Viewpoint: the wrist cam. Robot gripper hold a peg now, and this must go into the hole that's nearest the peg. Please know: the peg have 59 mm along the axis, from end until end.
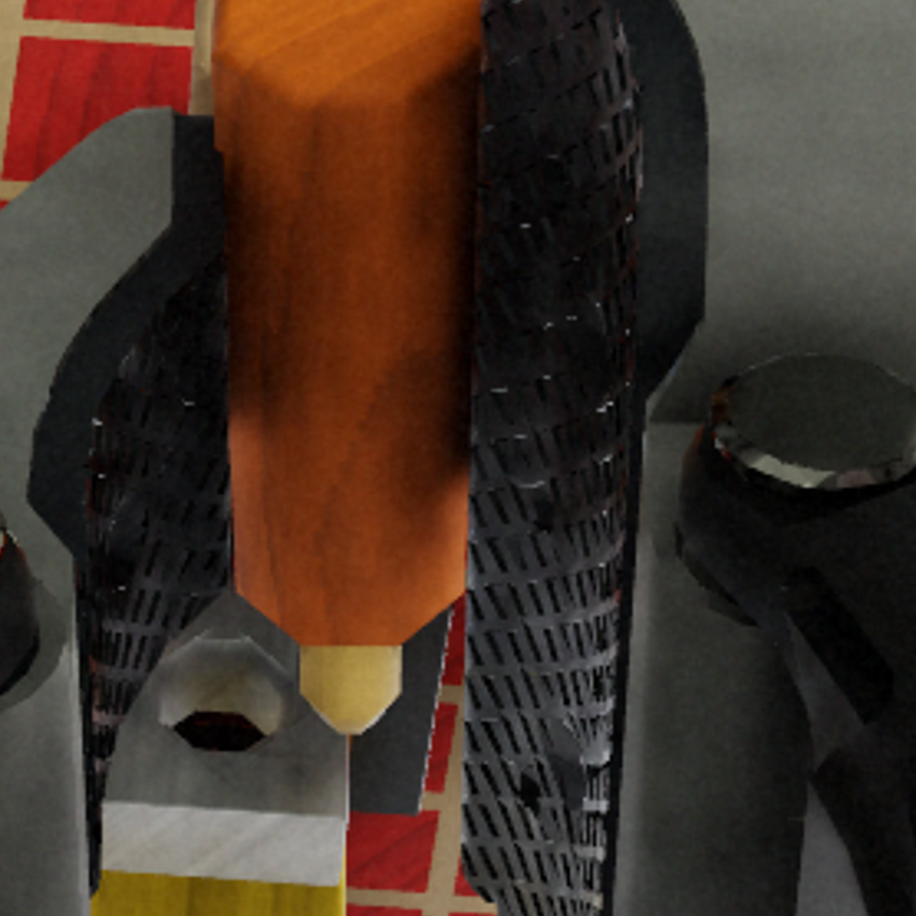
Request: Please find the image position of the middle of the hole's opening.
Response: (221, 695)
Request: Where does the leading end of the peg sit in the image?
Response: (350, 714)
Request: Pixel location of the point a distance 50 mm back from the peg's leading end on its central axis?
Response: (348, 135)
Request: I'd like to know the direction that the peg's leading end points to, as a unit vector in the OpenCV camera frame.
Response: [0.06, 0.70, 0.71]
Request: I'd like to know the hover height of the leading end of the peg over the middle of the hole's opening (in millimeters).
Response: 2.7 mm
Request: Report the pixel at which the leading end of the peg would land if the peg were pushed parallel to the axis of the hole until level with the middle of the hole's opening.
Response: (346, 742)
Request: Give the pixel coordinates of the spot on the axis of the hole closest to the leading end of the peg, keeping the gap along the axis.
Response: (224, 667)
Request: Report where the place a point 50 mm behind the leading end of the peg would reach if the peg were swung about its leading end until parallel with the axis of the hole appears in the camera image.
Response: (432, 82)
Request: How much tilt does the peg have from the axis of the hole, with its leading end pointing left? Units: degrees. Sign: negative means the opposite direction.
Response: -5
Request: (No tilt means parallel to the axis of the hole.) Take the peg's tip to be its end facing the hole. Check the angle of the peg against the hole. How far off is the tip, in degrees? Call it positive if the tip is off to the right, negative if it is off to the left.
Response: +5°
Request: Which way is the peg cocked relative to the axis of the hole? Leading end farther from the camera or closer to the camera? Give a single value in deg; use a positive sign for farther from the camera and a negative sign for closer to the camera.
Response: +5
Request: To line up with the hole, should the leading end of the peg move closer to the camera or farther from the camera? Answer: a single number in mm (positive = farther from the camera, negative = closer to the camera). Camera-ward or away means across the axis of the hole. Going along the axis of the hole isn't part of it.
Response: +2.5
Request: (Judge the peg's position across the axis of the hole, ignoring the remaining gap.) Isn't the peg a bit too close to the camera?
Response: Yes
